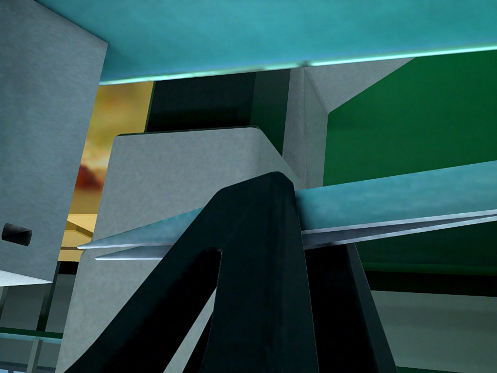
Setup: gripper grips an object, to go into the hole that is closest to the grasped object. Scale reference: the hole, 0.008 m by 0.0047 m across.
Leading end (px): (87,252)
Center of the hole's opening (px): (17,234)
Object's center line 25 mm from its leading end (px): (153,242)
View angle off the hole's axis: 25°
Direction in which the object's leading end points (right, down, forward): [-0.72, 0.16, 0.67]

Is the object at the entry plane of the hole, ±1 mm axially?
No
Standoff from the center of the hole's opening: 34.1 mm
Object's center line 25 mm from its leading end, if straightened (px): (154,244)
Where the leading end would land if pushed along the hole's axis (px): (20,261)
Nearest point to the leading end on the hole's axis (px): (83,221)

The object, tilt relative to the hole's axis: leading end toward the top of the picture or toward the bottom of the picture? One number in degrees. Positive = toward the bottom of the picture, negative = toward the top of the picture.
1

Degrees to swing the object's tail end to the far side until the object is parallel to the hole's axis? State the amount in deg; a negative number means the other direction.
0

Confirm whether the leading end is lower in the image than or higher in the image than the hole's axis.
Lower

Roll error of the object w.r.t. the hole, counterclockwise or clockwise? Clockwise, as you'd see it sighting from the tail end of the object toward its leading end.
Clockwise
